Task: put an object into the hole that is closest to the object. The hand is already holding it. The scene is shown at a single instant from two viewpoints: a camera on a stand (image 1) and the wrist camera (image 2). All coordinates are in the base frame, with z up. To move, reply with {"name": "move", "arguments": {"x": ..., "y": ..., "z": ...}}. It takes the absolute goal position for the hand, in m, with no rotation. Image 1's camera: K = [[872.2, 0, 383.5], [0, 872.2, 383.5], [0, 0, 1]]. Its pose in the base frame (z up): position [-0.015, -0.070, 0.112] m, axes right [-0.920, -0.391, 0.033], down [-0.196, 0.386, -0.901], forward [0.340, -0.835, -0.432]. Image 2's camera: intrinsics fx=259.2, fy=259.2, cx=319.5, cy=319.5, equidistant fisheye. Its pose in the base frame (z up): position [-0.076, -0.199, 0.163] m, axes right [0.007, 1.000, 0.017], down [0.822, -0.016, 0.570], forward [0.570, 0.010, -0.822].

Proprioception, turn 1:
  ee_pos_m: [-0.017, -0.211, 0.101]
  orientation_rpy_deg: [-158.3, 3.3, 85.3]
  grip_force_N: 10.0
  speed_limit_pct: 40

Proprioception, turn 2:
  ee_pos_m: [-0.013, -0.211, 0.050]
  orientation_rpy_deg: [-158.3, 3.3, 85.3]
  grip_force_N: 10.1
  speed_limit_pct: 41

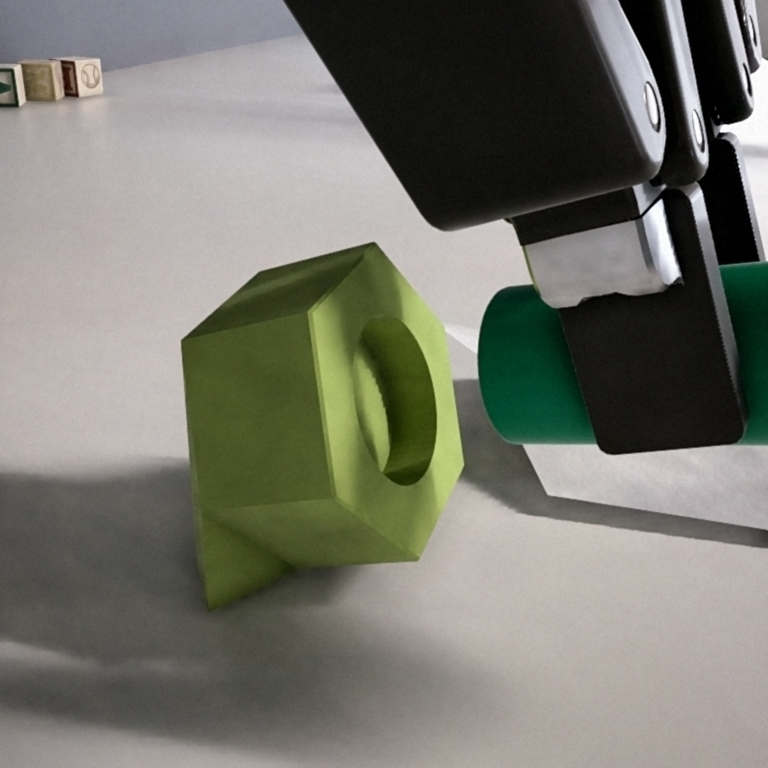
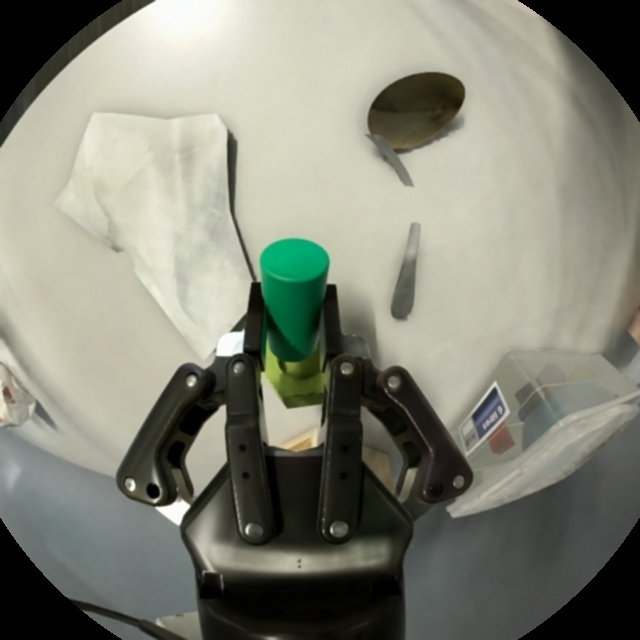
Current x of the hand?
-0.013 m
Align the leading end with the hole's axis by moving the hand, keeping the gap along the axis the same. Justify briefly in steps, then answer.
Now at [-0.013, -0.211, 0.050]
Move by [-0.001, 0.004, -0.002]
x: -0.013 - 0.001 = -0.014
y: -0.211 + 0.004 = -0.207
z: 0.050 - 0.002 = 0.048
Answer: {"name": "move", "arguments": {"x": -0.014, "y": -0.207, "z": 0.048}}
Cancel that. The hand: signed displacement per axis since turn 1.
[0.004, 0.000, -0.051]
